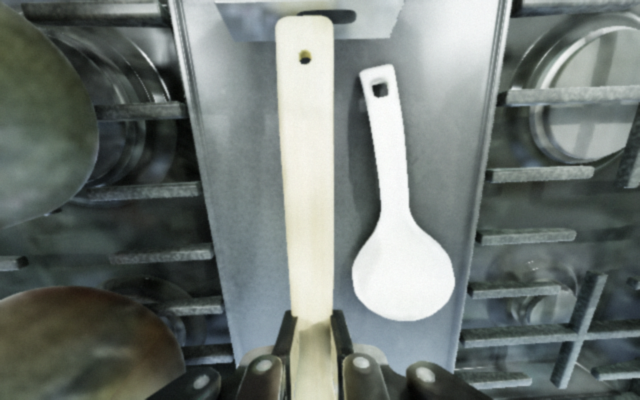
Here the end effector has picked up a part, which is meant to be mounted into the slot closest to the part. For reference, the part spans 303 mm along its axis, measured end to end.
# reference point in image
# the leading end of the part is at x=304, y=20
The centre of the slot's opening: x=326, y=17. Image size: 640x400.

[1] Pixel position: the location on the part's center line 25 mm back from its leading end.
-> x=306, y=77
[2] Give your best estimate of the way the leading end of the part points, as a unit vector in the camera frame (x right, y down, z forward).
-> [-0.03, -1.00, -0.06]
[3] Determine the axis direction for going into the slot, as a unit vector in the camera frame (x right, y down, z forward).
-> [-0.04, -1.00, 0.03]
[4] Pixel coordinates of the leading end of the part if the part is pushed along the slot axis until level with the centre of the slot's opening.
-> x=304, y=16
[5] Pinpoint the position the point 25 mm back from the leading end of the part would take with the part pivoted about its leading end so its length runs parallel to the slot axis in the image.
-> x=306, y=74
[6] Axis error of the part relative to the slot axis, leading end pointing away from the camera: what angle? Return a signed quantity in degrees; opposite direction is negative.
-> -6
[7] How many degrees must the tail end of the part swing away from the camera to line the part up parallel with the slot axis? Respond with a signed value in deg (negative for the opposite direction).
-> -6
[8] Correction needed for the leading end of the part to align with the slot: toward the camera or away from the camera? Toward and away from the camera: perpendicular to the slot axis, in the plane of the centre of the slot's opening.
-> Away
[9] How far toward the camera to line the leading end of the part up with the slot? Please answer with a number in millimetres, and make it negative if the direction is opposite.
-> -1
